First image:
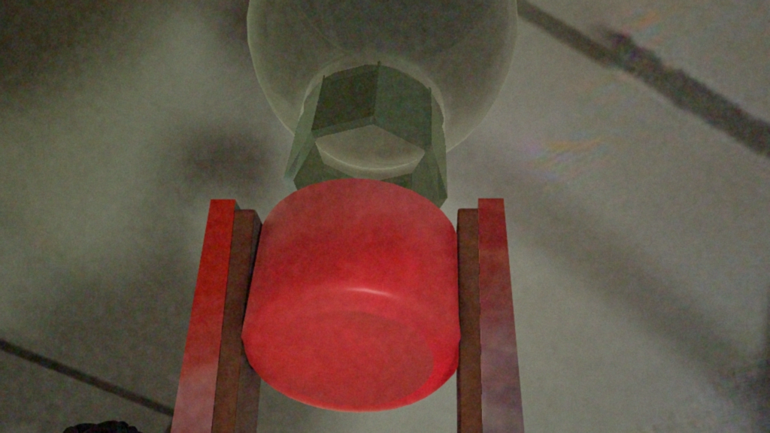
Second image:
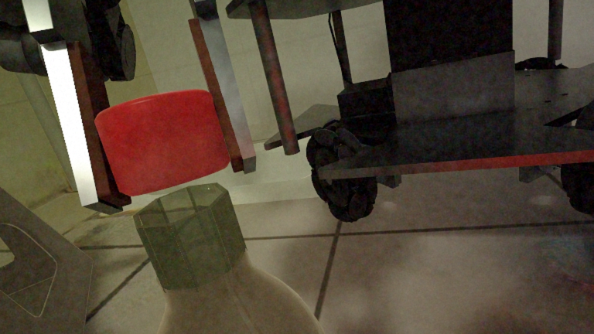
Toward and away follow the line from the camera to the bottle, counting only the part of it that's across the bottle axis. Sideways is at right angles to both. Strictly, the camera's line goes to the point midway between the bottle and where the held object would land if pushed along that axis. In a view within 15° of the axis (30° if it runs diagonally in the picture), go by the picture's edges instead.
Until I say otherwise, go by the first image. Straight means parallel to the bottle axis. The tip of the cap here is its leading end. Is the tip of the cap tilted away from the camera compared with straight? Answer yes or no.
no
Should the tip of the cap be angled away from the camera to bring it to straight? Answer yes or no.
yes
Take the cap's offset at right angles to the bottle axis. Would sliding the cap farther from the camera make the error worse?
Yes
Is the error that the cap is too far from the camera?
Yes
